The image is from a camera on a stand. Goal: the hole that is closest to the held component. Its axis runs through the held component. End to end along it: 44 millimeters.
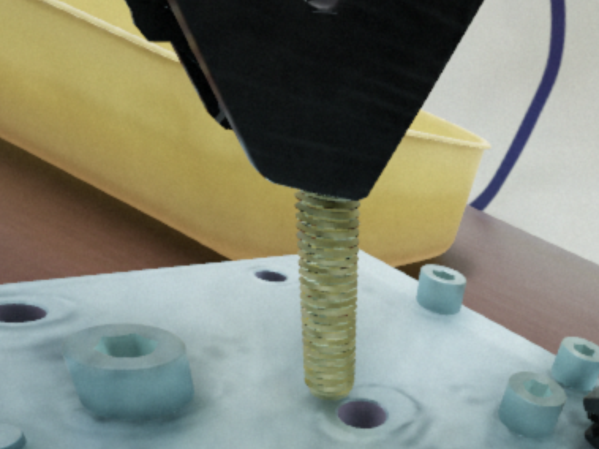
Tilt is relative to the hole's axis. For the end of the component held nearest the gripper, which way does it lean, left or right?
left
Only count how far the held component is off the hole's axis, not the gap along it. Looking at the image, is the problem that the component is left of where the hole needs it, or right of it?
It's left of it.
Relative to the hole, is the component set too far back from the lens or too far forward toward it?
Too far back from the lens, 3 mm.
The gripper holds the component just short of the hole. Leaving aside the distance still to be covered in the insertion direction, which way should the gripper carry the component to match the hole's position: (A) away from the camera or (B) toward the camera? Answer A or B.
B
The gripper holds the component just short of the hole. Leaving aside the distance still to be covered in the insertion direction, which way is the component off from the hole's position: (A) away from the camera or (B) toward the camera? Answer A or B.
A
